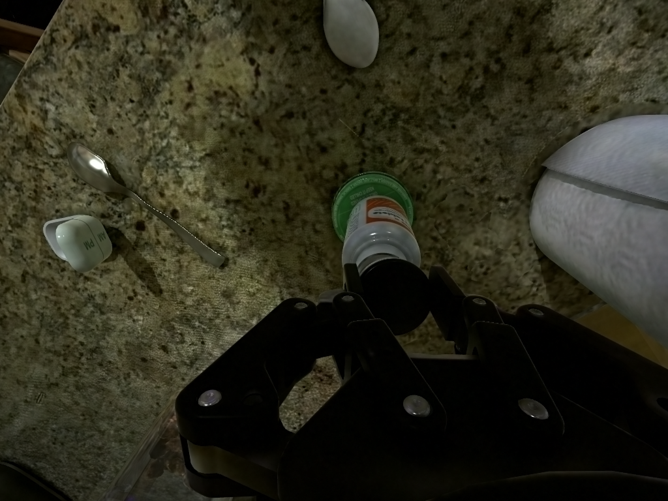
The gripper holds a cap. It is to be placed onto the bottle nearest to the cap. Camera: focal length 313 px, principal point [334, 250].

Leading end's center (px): [388, 292]
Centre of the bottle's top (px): [382, 278]
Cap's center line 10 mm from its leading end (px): [392, 296]
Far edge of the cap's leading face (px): [394, 327]
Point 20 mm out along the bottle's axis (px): [384, 296]
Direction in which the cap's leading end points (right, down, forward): [0.00, -0.06, 1.00]
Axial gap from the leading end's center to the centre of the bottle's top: 8.3 mm
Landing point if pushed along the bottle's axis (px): [388, 285]
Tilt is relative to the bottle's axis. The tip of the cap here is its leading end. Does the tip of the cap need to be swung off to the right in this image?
Yes.
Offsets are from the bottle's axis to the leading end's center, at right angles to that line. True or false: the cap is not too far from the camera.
False
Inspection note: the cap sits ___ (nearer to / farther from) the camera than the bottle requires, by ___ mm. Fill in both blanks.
Farther from, 4.9 mm
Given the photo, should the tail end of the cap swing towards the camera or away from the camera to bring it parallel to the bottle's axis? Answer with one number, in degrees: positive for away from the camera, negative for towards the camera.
18
